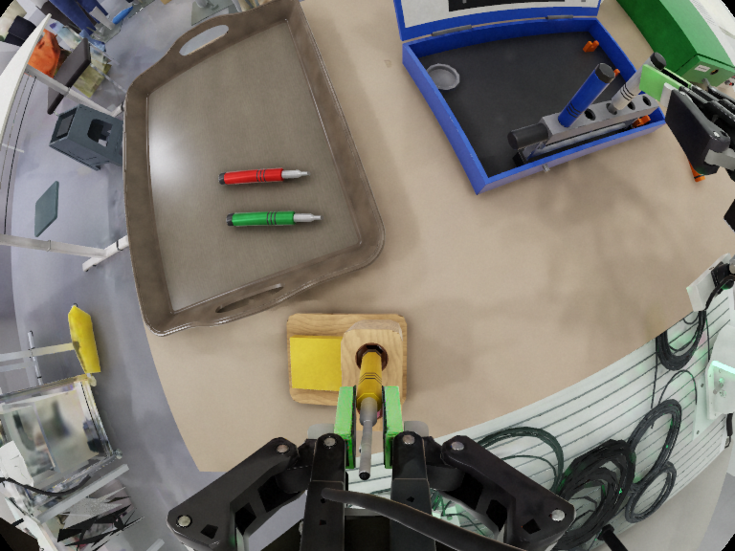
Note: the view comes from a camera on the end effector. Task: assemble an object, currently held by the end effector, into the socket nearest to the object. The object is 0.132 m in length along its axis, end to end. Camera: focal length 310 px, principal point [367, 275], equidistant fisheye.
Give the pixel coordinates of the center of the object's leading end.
[372, 357]
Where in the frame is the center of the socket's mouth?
[371, 358]
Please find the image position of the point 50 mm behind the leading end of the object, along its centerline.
[370, 384]
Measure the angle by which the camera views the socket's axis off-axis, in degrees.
15 degrees
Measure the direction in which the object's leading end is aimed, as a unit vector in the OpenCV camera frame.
[0.03, -0.06, 1.00]
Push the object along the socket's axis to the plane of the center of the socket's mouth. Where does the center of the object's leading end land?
[372, 356]
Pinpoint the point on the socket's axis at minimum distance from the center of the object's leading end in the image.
[371, 359]
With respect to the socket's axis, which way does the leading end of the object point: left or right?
Left
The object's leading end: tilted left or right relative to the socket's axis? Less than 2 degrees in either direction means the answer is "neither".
Left
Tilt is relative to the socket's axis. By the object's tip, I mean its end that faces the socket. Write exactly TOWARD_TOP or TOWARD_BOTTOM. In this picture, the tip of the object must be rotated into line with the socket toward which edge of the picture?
TOWARD_BOTTOM
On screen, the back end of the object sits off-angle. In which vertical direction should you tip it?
Up
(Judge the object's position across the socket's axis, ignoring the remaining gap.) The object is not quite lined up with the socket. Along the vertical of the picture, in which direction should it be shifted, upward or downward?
Downward
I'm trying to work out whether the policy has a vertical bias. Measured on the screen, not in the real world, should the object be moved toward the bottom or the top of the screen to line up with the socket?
Bottom
